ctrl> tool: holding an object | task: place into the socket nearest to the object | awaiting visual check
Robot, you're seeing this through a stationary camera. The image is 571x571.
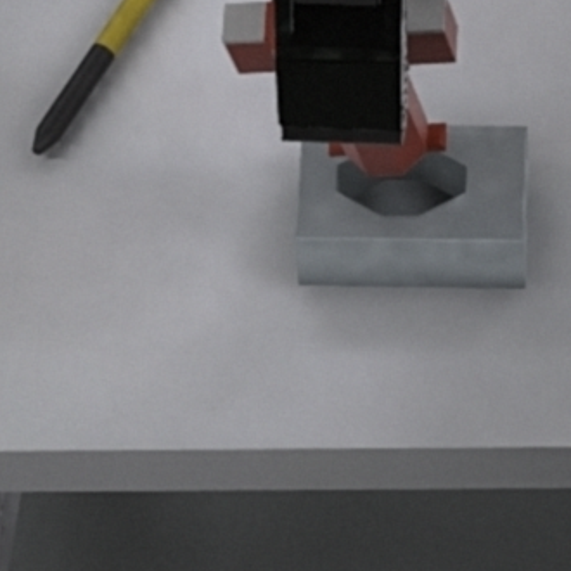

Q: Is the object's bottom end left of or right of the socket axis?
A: Left

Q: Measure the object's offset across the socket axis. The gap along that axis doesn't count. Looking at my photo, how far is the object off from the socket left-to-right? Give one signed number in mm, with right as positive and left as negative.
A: -2.4 mm

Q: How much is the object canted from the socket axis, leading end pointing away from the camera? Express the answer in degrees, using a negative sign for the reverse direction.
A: 11

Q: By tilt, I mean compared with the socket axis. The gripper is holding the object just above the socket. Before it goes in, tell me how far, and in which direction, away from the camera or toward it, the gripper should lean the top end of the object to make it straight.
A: 11 degrees, away from the camera

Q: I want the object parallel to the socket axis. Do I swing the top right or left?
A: Right

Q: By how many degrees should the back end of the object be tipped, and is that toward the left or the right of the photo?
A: 10°, toward the right.
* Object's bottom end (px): [389, 143]
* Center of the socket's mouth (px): [401, 178]
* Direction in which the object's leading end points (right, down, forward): [0.24, 0.42, 0.87]
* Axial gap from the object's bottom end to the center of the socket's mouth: 10.9 mm
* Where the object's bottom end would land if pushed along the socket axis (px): [391, 171]
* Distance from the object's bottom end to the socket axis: 3.5 mm
